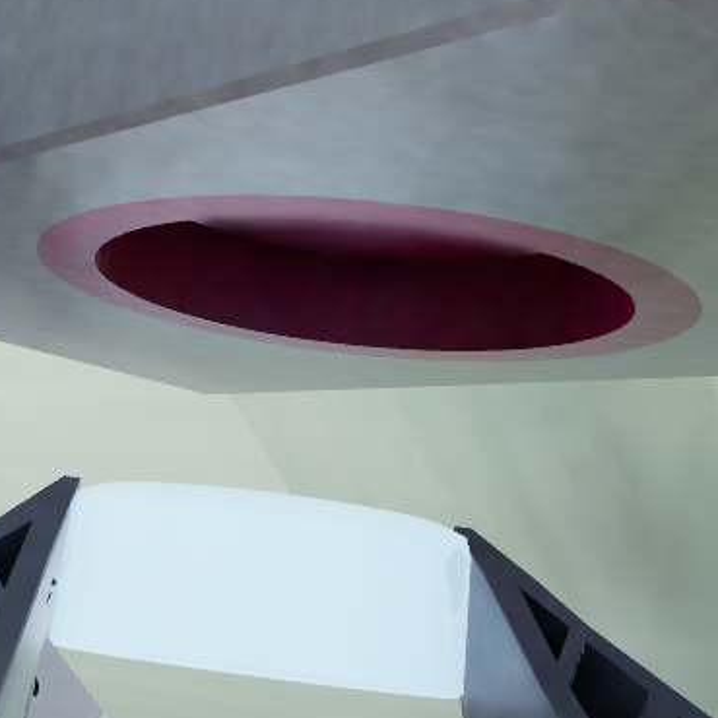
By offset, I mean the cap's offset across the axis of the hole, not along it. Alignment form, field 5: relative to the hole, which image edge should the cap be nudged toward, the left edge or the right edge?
Right edge
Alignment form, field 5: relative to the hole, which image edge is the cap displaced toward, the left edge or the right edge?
Left edge
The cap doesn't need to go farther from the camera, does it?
No, it doesn't.
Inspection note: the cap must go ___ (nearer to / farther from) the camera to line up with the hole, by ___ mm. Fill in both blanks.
Nearer to, 22 mm
